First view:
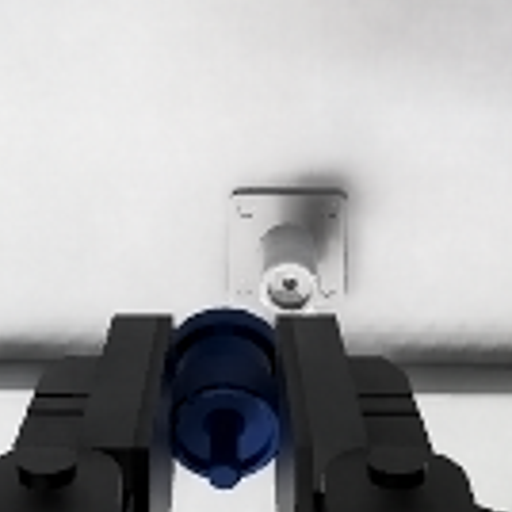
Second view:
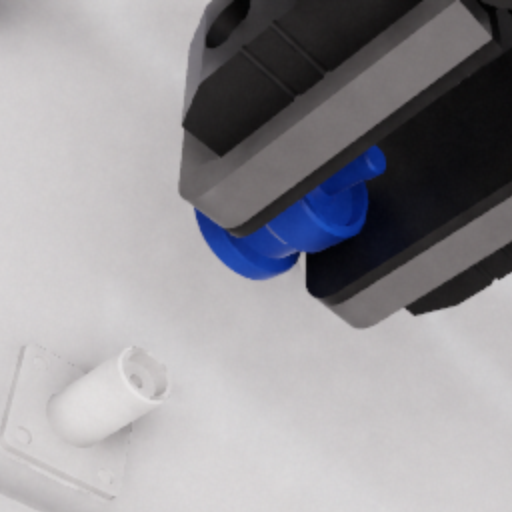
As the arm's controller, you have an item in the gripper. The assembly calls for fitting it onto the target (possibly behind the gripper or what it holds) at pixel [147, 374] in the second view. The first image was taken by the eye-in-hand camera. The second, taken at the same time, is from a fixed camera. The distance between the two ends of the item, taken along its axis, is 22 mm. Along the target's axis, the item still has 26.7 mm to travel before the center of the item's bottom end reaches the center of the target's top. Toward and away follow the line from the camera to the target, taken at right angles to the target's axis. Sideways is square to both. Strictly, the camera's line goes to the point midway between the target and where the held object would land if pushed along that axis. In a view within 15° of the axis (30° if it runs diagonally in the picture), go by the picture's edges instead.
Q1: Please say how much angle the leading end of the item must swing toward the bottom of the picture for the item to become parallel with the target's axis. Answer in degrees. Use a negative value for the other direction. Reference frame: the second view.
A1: 6
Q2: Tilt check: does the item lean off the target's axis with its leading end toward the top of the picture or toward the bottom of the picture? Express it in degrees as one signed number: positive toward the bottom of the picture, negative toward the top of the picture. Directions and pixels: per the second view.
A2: -6
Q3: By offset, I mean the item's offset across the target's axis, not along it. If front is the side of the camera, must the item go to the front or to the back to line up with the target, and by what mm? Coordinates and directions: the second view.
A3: To the back, 2 mm.
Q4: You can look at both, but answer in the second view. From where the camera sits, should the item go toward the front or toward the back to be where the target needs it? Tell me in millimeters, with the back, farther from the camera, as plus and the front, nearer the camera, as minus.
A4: +2 mm
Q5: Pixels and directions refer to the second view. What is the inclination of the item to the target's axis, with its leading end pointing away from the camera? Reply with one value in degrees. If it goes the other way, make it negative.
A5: 8
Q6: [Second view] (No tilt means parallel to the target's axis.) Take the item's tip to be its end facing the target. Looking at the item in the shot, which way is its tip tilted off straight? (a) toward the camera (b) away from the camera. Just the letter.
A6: b
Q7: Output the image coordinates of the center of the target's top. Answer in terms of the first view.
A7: (290,290)
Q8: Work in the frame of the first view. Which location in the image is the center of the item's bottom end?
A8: (224,355)
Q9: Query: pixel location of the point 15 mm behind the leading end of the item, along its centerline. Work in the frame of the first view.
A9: (224,437)
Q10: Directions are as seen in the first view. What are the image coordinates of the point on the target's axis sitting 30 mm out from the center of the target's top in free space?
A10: (297,392)
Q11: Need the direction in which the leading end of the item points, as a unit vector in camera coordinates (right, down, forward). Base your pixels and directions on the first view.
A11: [-0.02, -0.39, 0.92]
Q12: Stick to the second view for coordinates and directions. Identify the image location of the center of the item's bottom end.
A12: (240,224)
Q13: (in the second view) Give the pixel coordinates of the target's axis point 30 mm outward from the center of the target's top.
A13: (313,271)
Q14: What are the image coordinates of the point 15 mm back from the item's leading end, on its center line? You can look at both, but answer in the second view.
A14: (332,179)
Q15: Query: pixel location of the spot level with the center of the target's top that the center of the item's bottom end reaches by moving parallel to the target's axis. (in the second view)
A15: (93,322)
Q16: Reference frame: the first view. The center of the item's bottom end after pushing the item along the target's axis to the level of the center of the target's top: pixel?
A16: (228,268)
